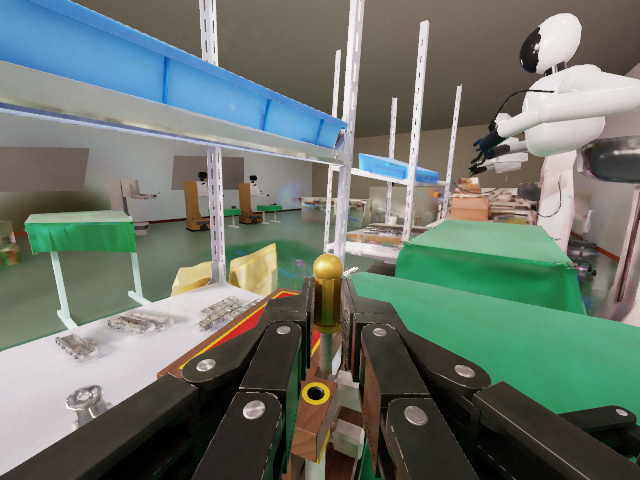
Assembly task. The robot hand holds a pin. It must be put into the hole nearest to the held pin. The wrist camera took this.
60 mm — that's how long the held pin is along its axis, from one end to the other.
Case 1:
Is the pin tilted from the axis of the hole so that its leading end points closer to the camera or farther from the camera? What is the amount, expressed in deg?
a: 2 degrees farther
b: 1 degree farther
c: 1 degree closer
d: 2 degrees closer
d

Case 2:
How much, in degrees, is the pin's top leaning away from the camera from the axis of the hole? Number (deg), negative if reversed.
2

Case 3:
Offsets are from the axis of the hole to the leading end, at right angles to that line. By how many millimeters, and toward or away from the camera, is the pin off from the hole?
8.8 mm away from the camera.

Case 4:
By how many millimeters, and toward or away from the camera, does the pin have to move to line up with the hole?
8.8 mm toward the camera.

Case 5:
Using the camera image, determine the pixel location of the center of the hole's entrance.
(315, 392)

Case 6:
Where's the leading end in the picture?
(325, 371)

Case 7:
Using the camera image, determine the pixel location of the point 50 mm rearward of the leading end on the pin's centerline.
(328, 274)

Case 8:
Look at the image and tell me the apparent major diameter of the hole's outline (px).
15 px

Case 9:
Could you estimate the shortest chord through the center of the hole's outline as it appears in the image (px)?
12 px

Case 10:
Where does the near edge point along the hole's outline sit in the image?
(315, 399)

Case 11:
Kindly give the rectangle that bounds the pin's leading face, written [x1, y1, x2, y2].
[320, 367, 330, 374]

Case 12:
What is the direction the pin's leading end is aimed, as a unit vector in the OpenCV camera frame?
[-0.02, 0.98, 0.17]

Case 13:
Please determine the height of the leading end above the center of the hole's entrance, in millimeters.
4.6 mm

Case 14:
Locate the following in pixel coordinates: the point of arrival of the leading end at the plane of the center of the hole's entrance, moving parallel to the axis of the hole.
(325, 379)

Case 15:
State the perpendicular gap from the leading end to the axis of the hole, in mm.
9.9 mm
